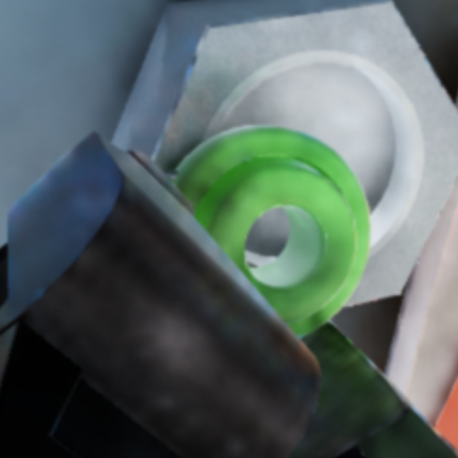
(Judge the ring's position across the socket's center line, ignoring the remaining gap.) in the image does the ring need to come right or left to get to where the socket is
right
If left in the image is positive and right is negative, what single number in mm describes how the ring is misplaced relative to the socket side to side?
+13.2 mm
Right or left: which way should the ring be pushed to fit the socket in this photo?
It should be pushed to the right.
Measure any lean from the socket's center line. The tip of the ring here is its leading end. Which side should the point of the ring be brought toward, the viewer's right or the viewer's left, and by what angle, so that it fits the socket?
The viewer's right, 3°
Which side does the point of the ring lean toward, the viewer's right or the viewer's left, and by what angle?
The viewer's left, 3°
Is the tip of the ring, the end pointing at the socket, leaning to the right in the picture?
No
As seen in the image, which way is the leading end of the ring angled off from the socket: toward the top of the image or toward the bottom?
bottom
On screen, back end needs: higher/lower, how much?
Lower, 10°
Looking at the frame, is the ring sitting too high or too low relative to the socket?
Too low
